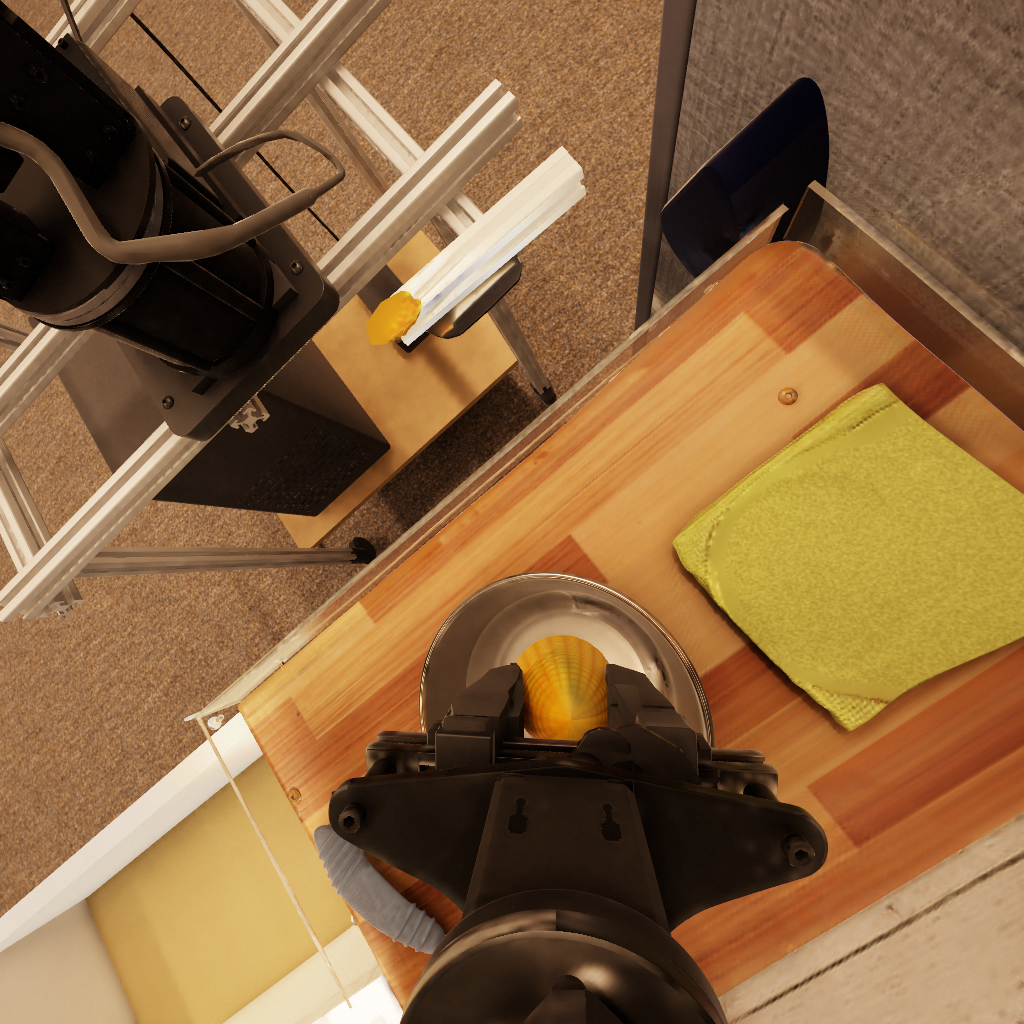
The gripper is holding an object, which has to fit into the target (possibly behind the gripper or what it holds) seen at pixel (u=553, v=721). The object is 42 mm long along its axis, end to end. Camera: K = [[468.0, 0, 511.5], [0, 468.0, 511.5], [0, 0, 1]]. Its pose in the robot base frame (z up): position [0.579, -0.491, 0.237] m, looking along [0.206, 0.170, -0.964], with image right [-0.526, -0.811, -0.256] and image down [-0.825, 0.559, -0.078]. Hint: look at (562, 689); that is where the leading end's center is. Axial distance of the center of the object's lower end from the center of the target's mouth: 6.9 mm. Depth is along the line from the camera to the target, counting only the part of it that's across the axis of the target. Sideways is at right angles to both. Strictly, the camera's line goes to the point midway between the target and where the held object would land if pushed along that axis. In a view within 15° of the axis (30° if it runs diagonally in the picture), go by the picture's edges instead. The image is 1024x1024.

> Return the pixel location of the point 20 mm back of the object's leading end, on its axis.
(565, 702)
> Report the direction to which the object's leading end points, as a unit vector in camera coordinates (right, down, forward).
[0.06, 0.16, 0.99]
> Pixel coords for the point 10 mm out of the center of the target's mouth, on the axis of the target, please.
(549, 731)
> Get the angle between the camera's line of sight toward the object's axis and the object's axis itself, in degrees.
12
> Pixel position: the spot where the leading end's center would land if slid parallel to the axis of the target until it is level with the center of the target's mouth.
(565, 684)
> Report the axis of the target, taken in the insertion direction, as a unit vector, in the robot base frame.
[0.00, 0.00, -1.00]
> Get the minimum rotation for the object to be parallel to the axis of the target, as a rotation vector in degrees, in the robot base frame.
[-12, 2, 0]
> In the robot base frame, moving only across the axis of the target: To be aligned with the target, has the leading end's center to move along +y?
yes
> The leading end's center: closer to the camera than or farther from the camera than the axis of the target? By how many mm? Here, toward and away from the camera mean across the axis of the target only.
15.1 mm closer
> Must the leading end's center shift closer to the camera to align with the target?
no
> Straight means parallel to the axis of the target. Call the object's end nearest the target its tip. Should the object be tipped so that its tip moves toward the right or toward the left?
Its tip should move toward the right.
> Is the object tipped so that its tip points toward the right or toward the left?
Its tip points toward the left.
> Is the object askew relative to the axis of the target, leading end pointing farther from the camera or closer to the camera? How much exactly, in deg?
9° farther
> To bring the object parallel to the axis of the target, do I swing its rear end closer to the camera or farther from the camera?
farther
